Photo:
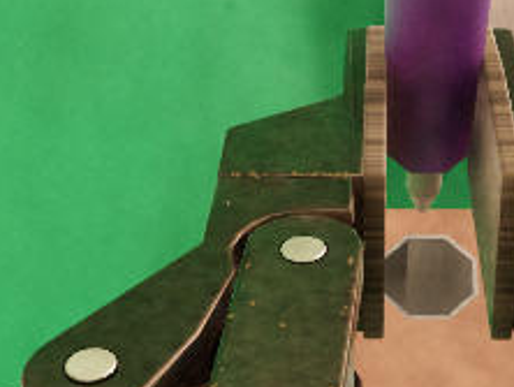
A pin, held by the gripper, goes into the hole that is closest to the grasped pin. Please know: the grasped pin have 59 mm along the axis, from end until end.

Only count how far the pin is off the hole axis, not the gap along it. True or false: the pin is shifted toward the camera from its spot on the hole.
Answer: False
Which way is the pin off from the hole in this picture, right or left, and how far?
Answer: Left, 1 mm
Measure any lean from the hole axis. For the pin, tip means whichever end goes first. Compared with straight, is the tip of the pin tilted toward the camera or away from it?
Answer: The tip is tilted 5° away from the camera.
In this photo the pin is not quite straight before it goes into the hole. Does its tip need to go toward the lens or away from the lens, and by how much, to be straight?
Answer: Toward the lens, 5°
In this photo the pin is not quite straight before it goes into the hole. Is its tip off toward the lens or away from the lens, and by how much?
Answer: Away from the lens, 5°
